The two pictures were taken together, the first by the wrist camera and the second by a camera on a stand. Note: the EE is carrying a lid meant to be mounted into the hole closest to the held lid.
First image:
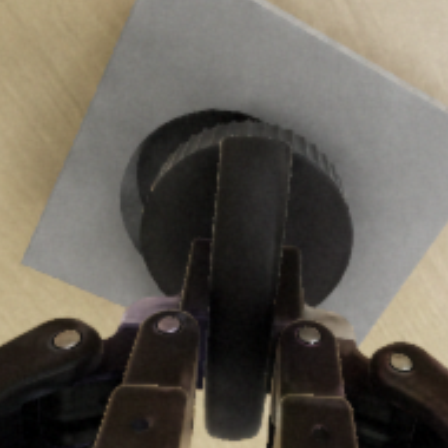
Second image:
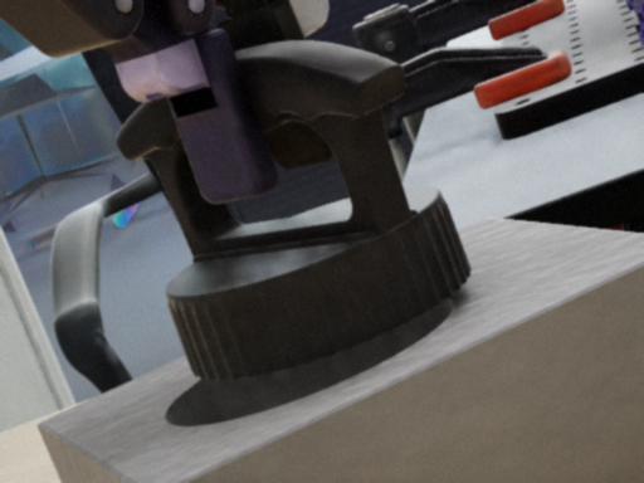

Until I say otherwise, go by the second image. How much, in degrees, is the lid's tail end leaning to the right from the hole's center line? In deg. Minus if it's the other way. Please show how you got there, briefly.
Leading end at (331, 320)
30 mm back along its center line: (287, 200)
If it were straight, that would be at (283, 201)
The difference has a component of 3.4 px to the right
At about 4.35 px/mm, that's 3.4 / 4.35 = 0.8 mm
Its tail end leans asin(0.8 / 30) = 2° that way, so its leading end points to the left
Answer: +2
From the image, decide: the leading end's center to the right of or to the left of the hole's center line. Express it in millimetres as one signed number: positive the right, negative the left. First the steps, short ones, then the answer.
Leading end at (331, 320), hole at (308, 359)
Gap along the axis ≈ 5.0 mm
Pushed straight in, it lands at (339, 339)
Its miss has a component of 36.3 px to the right
Scale that way ≈ 4.33 px/mm
Offset = 36.3 / 4.33 = 8.4 mm
Answer: +8.4
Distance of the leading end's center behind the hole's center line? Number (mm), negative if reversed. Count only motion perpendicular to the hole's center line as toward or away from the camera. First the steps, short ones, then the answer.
The second image: leading end at (331, 320), hole at (308, 359)
The first image: leading end at (250, 214), hole at (220, 206)
Let g be the gap along the axis, d the offset away from the second image's camera, and s the offset to the right in the second image
s ≈ 8.4 mm
In the second image it looks 6.3 mm out along the axis: 0.98 g + 0.2 d = 6.3
In the first image it looks 0.3 mm out along the axis: 0.41 g - 0.8 d + 0.44 s = 0.3
Solving: g = 5.0 mm, d = 6.8 mm
Answer: +6.8
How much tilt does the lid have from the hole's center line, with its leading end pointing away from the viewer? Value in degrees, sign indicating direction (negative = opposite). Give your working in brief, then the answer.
Leading end at (331, 320)
30 mm back along its center line: (287, 200)
If it were straight, that would be at (283, 201)
The difference has a component of 0.4 px toward the viewer
At about 0.62 px/mm, that's 0.4 / 0.62 = 0.6 mm
Its tail end leans asin(0.6 / 30) = 1° that way, so its leading end points away from the viewer
Answer: +1
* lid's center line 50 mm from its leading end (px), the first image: (243, 297)
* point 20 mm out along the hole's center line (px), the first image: (214, 231)
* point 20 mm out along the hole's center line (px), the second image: (275, 279)
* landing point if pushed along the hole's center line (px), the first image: (250, 208)
